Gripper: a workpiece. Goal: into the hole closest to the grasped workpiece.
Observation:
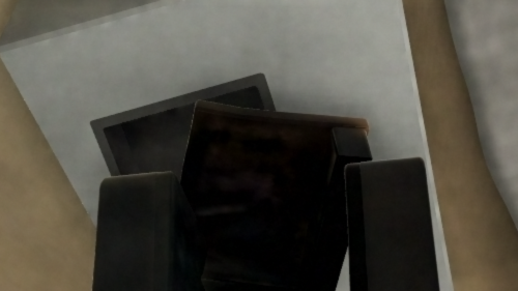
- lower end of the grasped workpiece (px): (262, 193)
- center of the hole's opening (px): (205, 182)
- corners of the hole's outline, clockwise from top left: (95, 127), (256, 85), (305, 232), (163, 262)
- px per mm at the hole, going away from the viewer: 6.6
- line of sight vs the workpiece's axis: 34 degrees
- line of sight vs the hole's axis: 39 degrees
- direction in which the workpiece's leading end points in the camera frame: [0.05, -0.55, 0.83]
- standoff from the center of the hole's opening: 9 mm
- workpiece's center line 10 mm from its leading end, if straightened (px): (265, 261)
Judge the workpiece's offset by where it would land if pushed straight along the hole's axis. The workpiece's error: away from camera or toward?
Toward the camera.
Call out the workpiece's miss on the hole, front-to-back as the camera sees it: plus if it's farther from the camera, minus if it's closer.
-6 mm
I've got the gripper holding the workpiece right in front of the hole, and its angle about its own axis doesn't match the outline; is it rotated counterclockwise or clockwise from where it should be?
It's rotated 24° clockwise from where it should be.
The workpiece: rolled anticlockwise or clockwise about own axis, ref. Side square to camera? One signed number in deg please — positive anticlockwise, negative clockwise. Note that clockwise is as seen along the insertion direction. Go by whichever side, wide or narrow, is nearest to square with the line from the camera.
-9
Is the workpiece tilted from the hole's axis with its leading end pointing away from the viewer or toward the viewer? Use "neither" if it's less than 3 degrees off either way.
away
